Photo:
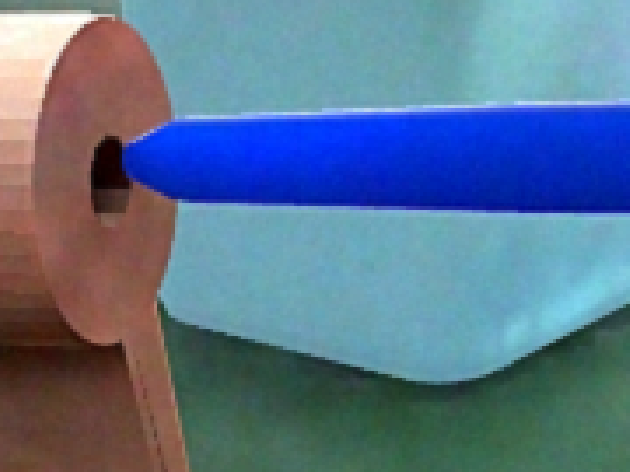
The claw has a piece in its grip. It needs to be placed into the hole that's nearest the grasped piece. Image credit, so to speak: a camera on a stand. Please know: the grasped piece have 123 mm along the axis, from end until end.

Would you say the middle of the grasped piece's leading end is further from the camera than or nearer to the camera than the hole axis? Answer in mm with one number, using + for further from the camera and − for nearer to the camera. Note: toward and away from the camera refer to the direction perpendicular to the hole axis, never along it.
-2.1

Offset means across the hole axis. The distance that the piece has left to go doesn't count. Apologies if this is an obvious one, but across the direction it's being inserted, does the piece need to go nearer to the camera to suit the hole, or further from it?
further

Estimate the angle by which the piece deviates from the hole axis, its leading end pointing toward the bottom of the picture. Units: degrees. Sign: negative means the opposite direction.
1

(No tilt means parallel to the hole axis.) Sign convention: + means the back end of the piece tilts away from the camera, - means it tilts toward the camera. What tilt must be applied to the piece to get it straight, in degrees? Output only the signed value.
+18

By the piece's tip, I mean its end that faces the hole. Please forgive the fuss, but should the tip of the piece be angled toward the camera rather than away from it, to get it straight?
Yes
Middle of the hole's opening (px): [111, 181]
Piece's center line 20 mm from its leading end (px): [336, 159]
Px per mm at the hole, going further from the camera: 5.5
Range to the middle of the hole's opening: 18.3 cm
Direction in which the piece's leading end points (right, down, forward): [-0.86, -0.03, 0.50]
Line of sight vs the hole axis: 64°
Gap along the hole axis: 3.1 mm
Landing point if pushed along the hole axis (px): [99, 159]
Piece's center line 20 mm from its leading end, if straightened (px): [375, 166]
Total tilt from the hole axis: 18°
